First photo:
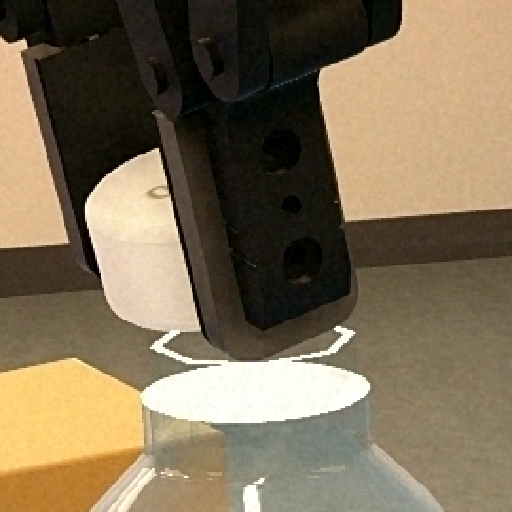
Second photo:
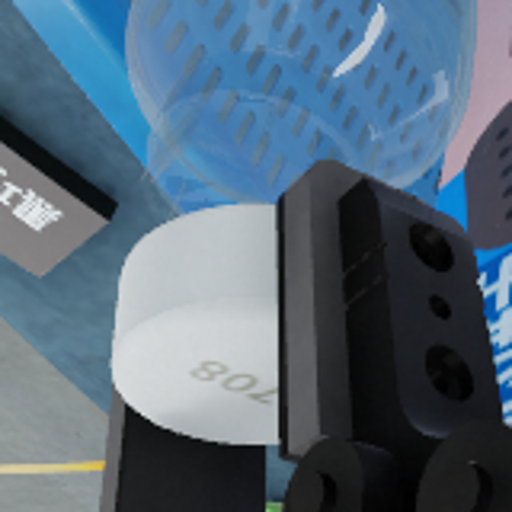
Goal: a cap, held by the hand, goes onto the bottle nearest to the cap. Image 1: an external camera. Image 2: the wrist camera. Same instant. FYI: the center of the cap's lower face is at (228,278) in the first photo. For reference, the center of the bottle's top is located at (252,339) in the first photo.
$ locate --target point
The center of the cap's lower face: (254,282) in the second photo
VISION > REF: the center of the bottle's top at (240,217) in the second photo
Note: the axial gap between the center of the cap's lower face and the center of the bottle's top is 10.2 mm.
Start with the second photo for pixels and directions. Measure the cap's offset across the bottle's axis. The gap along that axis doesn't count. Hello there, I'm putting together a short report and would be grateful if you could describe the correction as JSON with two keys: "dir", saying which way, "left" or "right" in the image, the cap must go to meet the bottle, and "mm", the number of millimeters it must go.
{"dir": "left", "mm": 4.8}

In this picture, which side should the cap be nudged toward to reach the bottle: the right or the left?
It should be nudged toward the left.

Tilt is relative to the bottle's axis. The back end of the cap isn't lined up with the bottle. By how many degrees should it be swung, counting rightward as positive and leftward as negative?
-15°
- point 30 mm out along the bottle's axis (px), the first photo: (242,139)
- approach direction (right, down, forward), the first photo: [0.06, 0.96, 0.28]
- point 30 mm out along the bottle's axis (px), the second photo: (176,390)
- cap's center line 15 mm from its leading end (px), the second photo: (254,378)
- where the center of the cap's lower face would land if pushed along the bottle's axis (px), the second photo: (273,227)
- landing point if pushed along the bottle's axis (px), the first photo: (232,346)

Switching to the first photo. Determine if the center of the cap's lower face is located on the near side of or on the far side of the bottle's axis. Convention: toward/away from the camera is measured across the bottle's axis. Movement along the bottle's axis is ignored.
near side

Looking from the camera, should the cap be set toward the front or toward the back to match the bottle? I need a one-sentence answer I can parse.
It should be set toward the back.

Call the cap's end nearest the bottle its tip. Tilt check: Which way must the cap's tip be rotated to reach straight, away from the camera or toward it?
The tip must be rotated 11° toward the camera.

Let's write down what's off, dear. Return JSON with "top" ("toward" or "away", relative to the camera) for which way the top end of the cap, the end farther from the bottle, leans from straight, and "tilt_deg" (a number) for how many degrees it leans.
{"top": "toward", "tilt_deg": 11}
